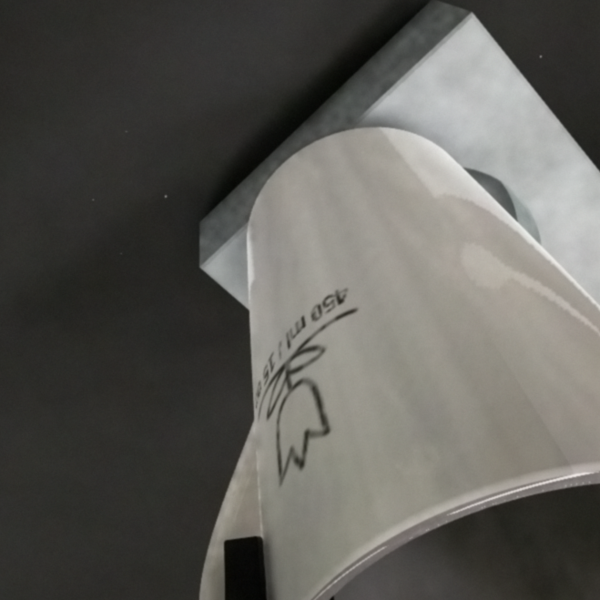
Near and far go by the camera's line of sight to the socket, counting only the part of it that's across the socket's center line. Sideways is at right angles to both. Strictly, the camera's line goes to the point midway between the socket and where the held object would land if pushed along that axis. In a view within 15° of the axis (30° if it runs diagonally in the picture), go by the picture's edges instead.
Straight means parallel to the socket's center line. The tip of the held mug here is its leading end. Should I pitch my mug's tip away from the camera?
Yes.

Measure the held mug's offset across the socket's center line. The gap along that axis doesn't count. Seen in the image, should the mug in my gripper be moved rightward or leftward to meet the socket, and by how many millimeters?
Rightward, 12 mm

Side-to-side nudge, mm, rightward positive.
12 mm

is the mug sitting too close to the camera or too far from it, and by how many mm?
too close to the camera, 30 mm

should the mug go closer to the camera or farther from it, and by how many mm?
farther from the camera, 30 mm

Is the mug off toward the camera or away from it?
toward
